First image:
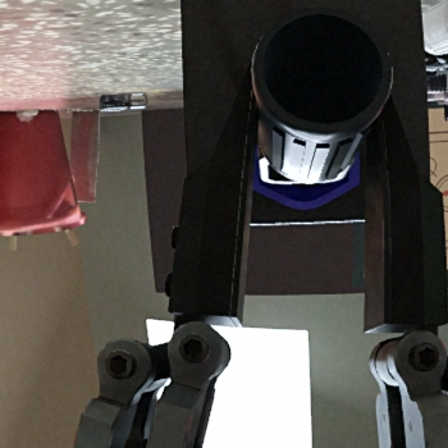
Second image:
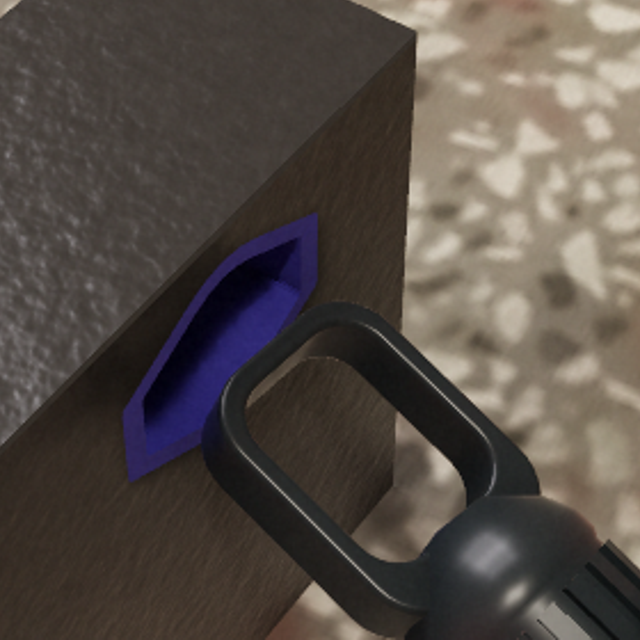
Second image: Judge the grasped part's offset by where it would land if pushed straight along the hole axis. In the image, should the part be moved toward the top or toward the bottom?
Bottom

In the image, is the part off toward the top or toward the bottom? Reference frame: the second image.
Top

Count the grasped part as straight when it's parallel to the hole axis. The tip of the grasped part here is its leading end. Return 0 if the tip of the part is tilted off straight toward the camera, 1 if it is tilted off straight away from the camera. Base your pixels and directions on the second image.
0

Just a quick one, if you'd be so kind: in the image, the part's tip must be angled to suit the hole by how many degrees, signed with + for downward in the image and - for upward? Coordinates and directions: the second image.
+15.0°
